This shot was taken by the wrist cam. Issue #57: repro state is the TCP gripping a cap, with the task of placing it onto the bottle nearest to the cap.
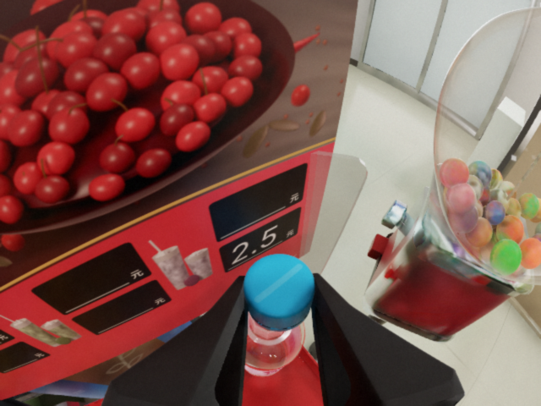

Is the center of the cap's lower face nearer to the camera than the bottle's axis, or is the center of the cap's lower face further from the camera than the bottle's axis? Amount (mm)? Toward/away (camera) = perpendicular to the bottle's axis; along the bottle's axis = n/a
Nearer, 2.4 mm
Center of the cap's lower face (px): [279, 301]
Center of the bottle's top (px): [270, 313]
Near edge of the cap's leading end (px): [272, 330]
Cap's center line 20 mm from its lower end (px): [279, 283]
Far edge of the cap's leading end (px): [284, 273]
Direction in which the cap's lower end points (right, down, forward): [0.03, 0.68, 0.74]
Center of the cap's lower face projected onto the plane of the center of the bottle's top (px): [274, 318]
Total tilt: 5.0°
